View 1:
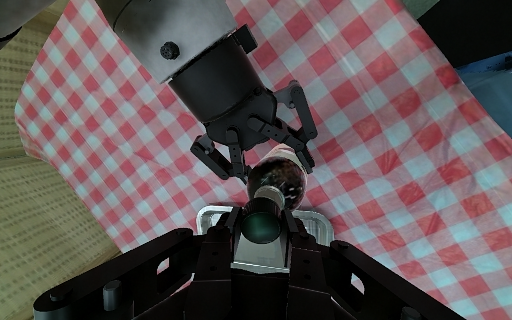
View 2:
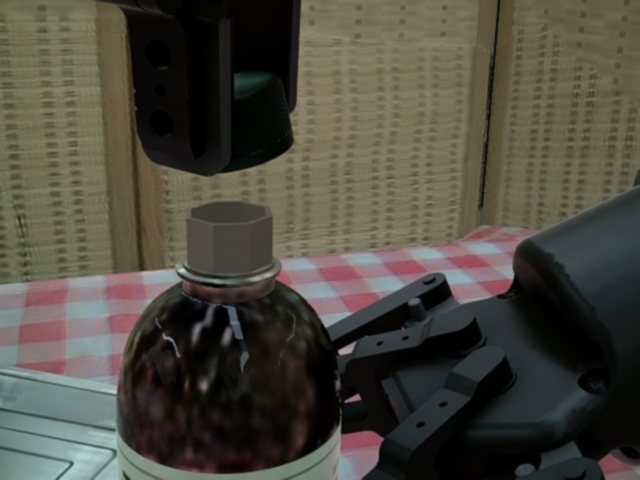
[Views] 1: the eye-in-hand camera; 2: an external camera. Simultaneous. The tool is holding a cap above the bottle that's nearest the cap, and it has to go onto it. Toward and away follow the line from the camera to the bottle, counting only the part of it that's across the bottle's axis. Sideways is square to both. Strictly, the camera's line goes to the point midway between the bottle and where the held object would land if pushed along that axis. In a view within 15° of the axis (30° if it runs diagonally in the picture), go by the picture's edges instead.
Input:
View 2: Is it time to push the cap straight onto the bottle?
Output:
Not yet. Tilt the cap's rear end 13° right and 6° to the far side, pivoting on its leading end. Shift the cap 2.9 mm left and 2.0 mm to the far side. Then slide it straight on.
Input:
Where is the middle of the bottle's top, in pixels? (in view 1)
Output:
(265,207)
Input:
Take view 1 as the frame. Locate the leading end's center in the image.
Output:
(261,213)
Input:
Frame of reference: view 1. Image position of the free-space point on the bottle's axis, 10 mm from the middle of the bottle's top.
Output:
(262,213)
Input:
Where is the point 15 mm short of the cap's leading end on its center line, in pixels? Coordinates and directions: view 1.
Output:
(261,226)
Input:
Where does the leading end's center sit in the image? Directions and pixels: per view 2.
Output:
(238,151)
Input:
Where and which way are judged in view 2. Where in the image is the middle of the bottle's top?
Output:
(228,212)
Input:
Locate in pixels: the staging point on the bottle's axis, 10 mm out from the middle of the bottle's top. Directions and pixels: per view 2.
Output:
(227,175)
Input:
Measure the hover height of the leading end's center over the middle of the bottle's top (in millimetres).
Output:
16.8 mm
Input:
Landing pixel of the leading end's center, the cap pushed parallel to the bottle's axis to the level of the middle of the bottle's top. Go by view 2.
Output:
(239,214)
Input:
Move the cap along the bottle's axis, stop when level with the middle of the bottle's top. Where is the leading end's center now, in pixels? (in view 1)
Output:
(266,204)
